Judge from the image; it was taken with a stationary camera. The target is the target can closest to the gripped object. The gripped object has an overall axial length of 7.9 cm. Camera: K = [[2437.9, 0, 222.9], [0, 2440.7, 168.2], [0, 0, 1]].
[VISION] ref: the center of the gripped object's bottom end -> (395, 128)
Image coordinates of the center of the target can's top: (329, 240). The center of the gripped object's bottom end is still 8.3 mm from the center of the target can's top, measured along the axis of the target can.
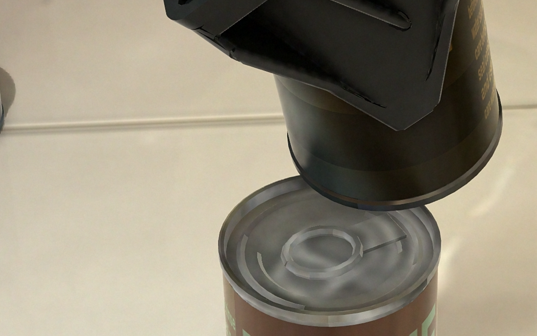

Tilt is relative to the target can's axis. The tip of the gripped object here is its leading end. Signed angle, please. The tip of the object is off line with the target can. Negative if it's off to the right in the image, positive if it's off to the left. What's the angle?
-8°
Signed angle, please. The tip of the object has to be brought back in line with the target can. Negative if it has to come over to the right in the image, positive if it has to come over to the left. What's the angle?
8°
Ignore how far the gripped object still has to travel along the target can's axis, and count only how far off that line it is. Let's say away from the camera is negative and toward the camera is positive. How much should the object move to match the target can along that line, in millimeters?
+33.0 mm
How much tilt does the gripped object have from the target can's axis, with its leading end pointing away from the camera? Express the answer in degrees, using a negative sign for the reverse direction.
11
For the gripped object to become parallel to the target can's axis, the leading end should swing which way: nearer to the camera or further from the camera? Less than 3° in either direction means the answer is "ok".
nearer
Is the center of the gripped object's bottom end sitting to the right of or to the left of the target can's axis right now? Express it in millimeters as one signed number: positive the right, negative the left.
16.3
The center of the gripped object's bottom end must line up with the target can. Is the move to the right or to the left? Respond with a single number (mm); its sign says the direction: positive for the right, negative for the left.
-16.3
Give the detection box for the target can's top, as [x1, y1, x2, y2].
[217, 170, 440, 314]
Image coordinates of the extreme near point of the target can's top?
(328, 315)
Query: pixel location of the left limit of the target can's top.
(216, 240)
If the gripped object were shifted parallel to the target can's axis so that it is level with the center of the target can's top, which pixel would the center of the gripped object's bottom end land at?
(395, 154)
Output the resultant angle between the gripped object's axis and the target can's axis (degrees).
14°
